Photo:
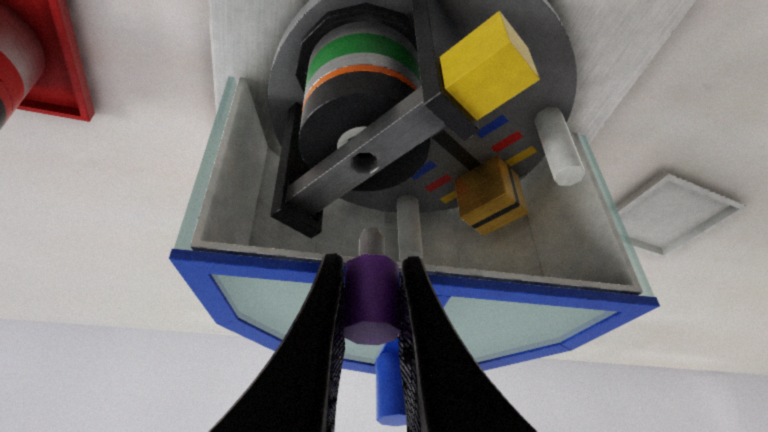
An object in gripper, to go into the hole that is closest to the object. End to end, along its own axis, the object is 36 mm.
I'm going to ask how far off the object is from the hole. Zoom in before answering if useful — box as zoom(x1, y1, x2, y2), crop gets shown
zoom(280, 110, 490, 320)
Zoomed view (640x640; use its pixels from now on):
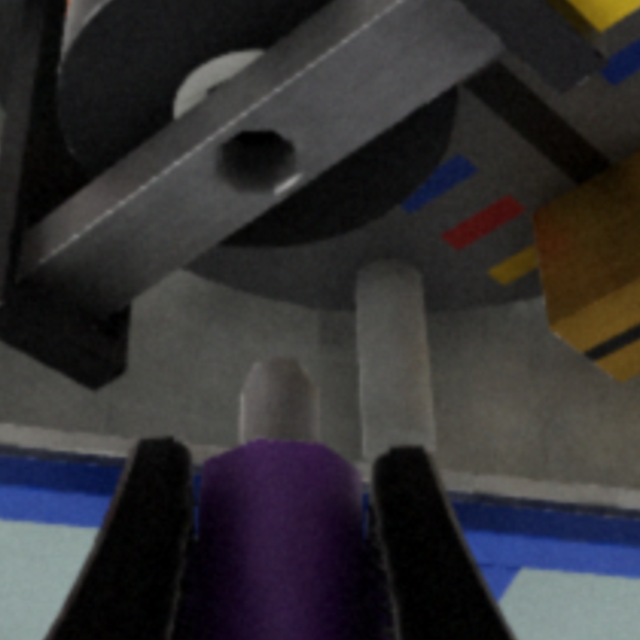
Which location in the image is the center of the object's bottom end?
(279, 370)
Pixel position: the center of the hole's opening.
(258, 163)
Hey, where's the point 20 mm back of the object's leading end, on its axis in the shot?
(279, 532)
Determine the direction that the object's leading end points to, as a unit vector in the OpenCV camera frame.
[-0.01, -0.79, 0.61]
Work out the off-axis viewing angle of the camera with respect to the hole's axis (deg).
45
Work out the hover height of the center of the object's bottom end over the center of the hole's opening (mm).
34
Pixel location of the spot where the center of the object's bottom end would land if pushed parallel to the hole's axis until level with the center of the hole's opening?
(278, 149)
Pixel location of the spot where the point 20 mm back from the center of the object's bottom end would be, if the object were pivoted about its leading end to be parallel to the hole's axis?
(280, 530)
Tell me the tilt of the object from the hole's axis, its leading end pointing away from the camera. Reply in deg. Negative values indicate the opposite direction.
-1
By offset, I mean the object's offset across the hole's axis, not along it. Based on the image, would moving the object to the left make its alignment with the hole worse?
No
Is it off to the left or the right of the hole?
right
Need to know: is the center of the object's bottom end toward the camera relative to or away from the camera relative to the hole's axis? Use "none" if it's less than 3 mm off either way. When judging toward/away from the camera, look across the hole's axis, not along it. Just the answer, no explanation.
none
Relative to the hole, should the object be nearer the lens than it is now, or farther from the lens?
Farther
